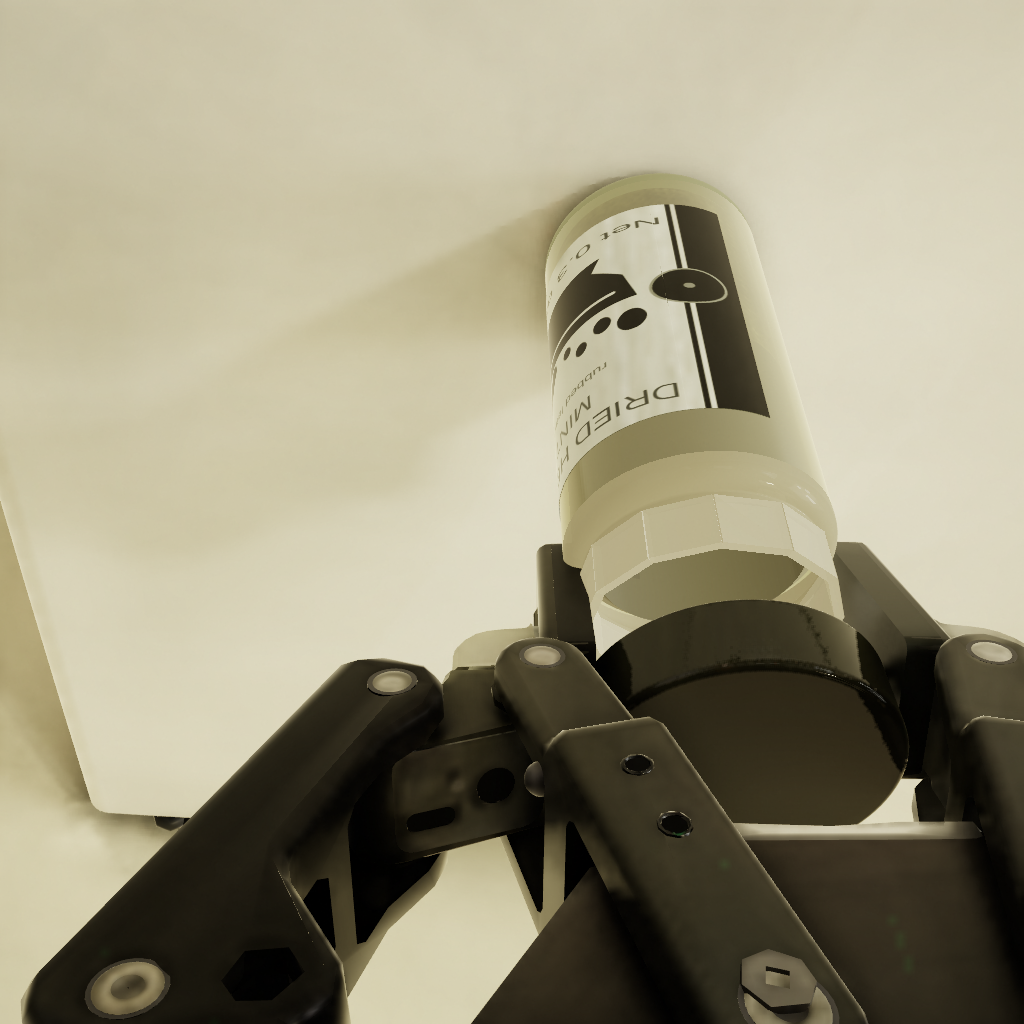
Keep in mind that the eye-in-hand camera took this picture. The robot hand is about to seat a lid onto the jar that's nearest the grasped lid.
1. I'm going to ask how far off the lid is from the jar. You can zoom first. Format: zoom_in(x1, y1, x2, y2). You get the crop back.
zoom_in(370, 350, 940, 920)
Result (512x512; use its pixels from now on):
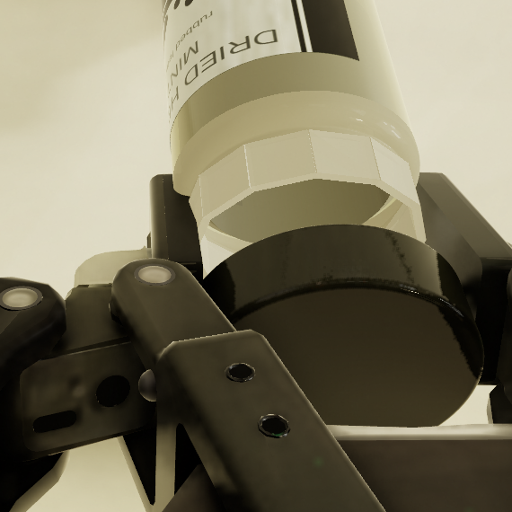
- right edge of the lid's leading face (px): (463, 299)

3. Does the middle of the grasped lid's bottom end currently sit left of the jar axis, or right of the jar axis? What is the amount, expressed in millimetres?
0 mm

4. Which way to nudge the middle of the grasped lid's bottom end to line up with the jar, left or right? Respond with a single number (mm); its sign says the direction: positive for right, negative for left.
0
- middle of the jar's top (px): (306, 246)
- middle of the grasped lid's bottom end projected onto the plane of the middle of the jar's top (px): (311, 265)

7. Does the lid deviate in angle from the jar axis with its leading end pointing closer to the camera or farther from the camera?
farther

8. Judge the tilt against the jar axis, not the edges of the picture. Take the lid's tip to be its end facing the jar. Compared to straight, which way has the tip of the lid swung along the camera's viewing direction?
Away from the camera
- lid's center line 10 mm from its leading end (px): (332, 373)
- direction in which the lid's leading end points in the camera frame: [0.00, -0.64, 0.77]

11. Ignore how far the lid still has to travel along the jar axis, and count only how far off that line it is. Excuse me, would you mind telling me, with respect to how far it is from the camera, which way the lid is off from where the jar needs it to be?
Too far from the camera

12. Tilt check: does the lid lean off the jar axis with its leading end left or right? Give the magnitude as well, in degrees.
left, 1 degree

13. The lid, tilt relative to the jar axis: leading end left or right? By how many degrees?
left, 1 degree
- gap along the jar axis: 11 mm
